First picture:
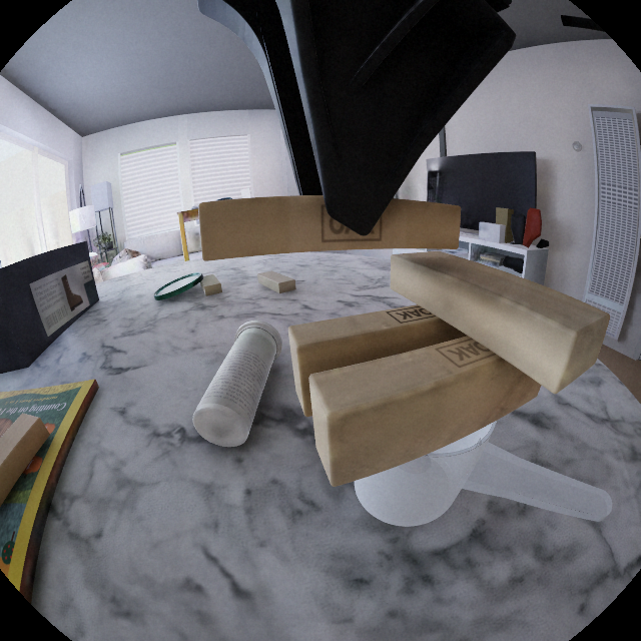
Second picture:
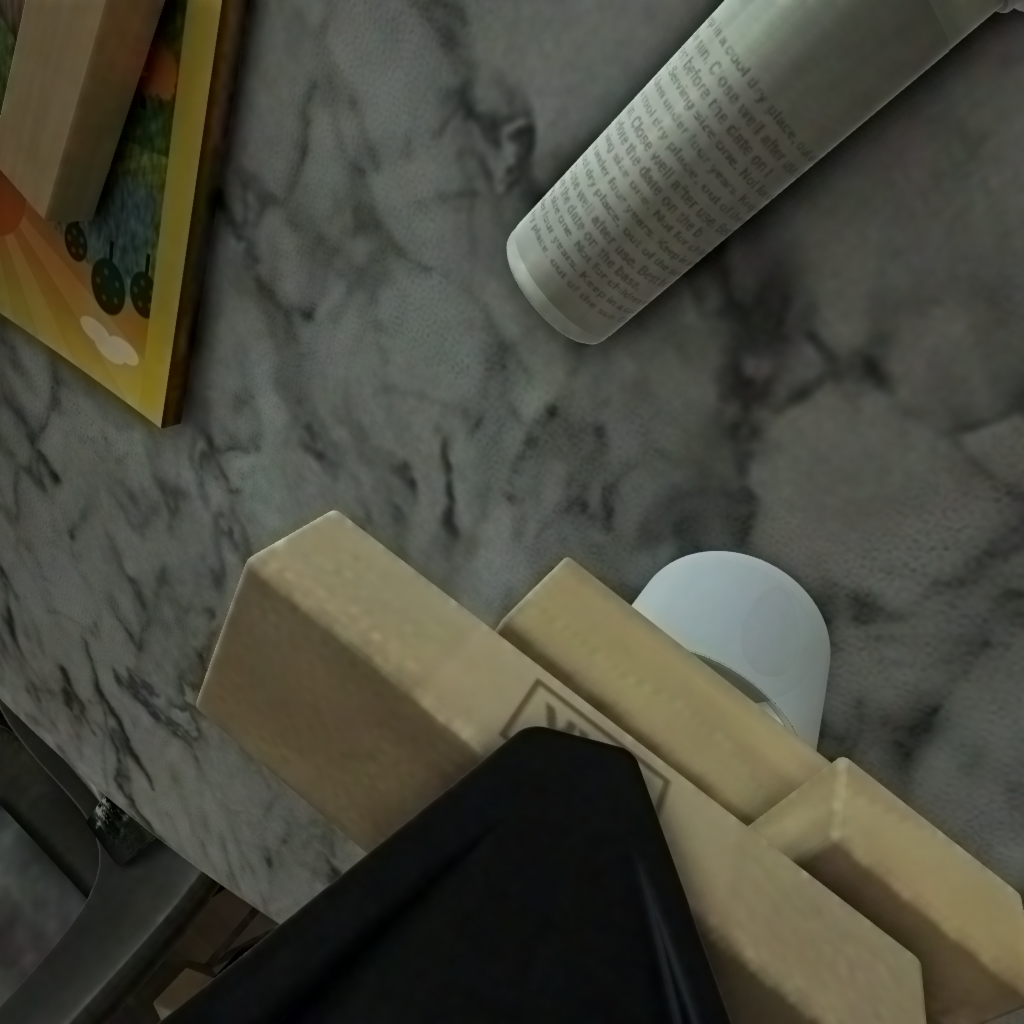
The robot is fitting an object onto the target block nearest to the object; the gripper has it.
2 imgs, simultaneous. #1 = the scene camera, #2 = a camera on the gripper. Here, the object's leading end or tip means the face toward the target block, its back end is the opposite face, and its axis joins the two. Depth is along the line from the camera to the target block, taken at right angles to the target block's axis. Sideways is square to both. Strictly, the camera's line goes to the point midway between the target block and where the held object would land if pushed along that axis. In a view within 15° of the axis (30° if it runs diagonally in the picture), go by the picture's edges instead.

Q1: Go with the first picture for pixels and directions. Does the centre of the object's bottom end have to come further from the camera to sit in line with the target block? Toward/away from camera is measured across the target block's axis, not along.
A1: no

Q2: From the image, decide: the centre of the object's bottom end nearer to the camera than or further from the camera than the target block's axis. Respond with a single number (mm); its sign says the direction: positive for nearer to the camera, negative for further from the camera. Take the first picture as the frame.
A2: -9.2

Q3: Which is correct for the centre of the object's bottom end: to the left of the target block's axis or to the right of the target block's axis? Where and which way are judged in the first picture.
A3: left

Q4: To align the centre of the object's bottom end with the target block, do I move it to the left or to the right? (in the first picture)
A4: right

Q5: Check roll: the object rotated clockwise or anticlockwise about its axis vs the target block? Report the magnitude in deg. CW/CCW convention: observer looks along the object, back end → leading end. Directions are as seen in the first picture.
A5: 0°

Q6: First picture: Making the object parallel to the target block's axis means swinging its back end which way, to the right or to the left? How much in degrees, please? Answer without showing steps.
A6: left, 2°

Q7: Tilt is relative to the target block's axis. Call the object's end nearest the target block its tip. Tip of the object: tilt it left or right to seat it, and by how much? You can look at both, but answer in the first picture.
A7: Right by 2°

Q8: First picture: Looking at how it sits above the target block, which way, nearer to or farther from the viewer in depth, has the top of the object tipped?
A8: Away from the viewer

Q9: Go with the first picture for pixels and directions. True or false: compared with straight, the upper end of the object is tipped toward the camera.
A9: False
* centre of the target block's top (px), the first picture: (365, 322)
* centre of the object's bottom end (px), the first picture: (336, 245)
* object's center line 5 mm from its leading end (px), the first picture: (336, 228)
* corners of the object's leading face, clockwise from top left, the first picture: (212, 250), (416, 240), (459, 250), (202, 262)
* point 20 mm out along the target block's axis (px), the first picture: (364, 254)
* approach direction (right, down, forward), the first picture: [0.06, 0.92, 0.40]
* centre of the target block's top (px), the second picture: (596, 742)
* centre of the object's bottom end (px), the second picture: (553, 777)
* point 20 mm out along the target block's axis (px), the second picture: (539, 840)
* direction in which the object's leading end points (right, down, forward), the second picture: [0.41, -0.35, 0.84]
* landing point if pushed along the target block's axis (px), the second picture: (615, 678)
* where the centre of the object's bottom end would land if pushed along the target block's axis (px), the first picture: (339, 311)
